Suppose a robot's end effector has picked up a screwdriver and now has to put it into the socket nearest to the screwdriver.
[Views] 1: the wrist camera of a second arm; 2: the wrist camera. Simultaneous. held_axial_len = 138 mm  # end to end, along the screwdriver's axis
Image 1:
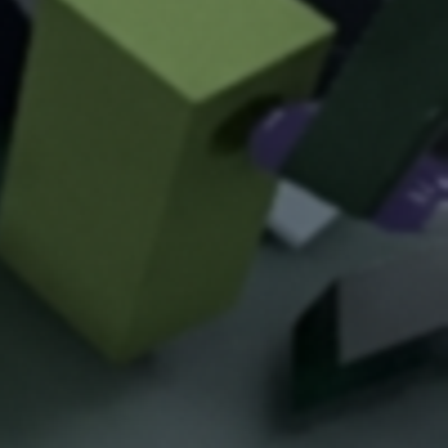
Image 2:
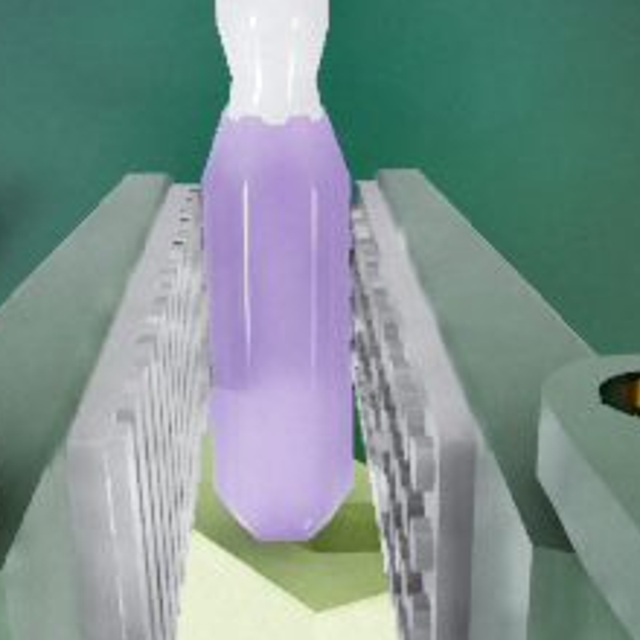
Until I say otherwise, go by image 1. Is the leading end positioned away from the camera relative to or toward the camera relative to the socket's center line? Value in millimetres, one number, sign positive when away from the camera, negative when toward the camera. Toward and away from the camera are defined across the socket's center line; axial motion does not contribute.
+7

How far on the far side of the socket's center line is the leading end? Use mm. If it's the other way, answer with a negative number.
+7

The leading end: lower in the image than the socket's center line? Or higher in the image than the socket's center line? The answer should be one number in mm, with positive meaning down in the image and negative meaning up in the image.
-3

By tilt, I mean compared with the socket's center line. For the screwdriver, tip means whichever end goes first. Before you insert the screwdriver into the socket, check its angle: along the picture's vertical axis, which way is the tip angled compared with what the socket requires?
Down

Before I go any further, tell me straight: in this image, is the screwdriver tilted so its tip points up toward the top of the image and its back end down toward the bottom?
No

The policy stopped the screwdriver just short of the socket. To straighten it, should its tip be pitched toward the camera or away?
Its tip should be pitched toward the camera.
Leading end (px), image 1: (270, 126)
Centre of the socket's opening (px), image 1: (243, 126)
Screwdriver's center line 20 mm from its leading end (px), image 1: (341, 161)
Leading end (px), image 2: (284, 520)
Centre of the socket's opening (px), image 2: (349, 526)
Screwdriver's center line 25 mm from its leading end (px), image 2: (279, 322)
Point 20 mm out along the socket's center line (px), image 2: (347, 363)
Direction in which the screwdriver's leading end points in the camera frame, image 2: [-0.02, 0.90, 0.44]
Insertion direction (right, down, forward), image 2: [0.00, 0.96, 0.29]
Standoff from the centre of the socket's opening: 1 mm
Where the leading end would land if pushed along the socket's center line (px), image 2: (284, 526)
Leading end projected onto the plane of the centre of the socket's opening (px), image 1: (268, 124)

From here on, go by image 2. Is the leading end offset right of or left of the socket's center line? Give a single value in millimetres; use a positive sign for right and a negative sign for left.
-8
